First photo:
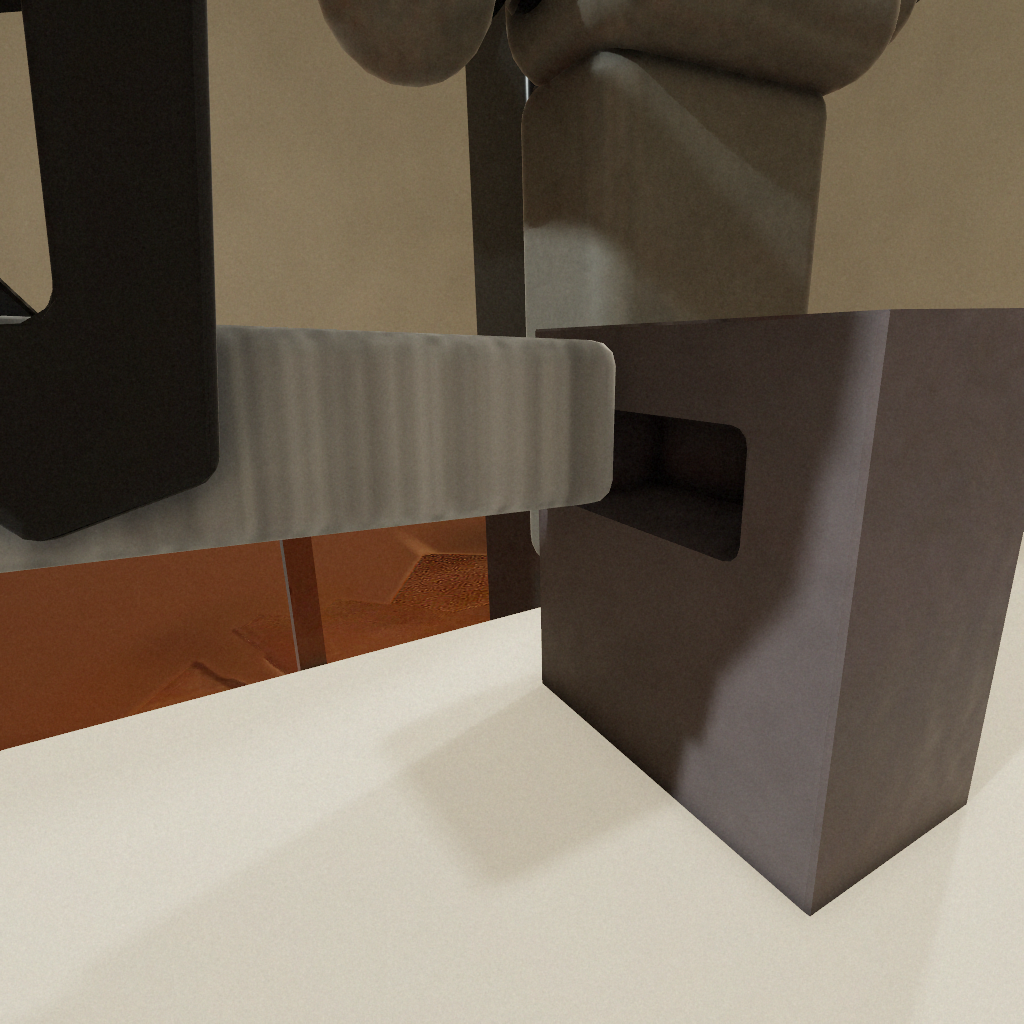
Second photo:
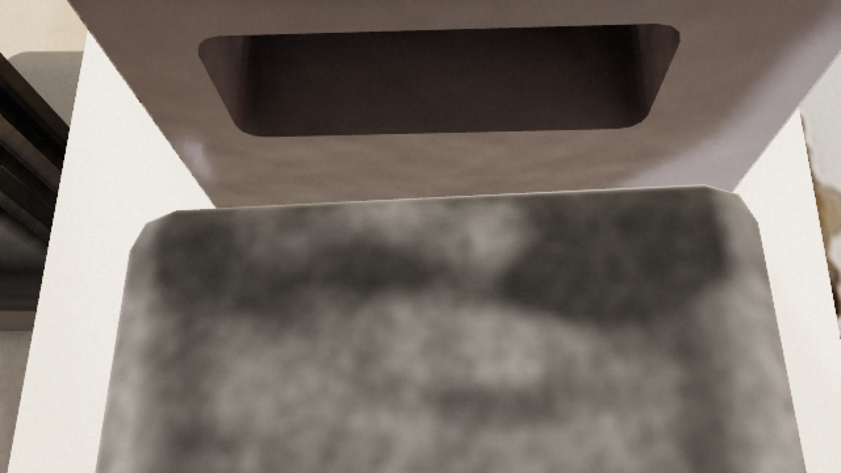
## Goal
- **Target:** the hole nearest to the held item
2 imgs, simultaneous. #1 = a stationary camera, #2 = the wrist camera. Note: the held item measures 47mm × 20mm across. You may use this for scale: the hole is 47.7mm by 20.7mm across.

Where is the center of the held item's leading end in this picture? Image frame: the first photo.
[527, 417]
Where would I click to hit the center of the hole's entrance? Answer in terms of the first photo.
[634, 471]
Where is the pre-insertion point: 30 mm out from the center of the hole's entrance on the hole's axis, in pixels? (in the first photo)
[482, 496]
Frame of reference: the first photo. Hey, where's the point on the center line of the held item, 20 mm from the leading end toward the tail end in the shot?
[404, 421]
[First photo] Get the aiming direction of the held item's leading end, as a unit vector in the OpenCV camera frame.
[0.87, -0.10, 0.48]
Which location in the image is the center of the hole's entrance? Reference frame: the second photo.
[438, 87]
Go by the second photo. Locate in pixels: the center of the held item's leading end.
[441, 238]
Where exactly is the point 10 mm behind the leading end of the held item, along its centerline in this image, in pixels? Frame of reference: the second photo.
[443, 353]
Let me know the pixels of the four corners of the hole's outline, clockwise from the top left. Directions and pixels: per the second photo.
[188, 36], [688, 22], [642, 128], [241, 137]
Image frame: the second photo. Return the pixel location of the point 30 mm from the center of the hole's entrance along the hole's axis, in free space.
[441, 363]
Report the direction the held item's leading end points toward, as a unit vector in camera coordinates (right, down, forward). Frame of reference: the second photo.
[0.00, -0.91, 0.41]
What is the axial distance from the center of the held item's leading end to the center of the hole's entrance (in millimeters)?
21.8
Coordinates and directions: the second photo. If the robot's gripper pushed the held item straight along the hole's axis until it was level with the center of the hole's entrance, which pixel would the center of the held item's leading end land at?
[438, 22]
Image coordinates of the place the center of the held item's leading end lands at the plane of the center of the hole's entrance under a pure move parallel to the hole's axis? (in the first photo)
[637, 406]
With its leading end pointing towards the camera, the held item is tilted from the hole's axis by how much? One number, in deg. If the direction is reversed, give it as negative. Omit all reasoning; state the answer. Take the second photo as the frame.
-3.4
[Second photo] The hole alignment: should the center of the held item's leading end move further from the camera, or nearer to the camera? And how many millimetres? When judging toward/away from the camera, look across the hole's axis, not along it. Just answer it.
11.5 mm further
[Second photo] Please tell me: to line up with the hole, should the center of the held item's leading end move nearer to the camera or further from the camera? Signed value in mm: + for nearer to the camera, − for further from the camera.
-11.5
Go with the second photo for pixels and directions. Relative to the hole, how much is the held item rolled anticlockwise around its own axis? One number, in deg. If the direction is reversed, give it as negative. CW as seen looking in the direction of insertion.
3.2
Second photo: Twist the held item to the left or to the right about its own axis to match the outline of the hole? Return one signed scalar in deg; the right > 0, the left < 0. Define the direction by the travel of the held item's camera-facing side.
3.2
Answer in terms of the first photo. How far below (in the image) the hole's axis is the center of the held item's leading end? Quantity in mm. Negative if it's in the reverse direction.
-11.2
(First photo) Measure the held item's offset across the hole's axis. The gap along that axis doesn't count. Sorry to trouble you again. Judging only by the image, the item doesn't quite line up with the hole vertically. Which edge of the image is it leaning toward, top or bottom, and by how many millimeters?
Top, 11.2 mm
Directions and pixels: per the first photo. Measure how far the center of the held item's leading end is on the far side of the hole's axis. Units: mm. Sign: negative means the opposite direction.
-2.7
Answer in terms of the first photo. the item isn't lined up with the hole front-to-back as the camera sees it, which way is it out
forward, toward the camera
